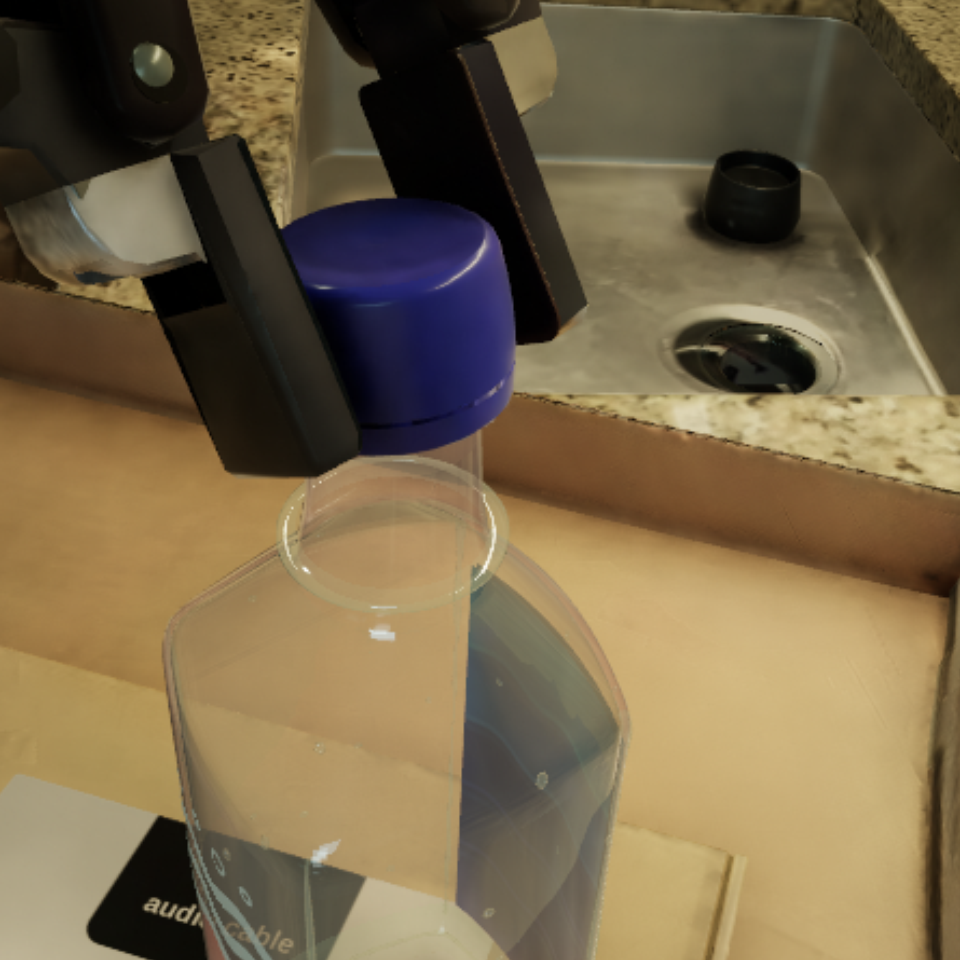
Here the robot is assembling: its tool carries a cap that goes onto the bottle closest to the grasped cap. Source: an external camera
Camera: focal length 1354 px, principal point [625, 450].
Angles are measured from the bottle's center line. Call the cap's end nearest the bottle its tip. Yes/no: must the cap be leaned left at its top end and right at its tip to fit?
no

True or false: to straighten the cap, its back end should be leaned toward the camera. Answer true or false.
true

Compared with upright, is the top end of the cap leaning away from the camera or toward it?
away

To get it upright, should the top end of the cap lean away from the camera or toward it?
toward
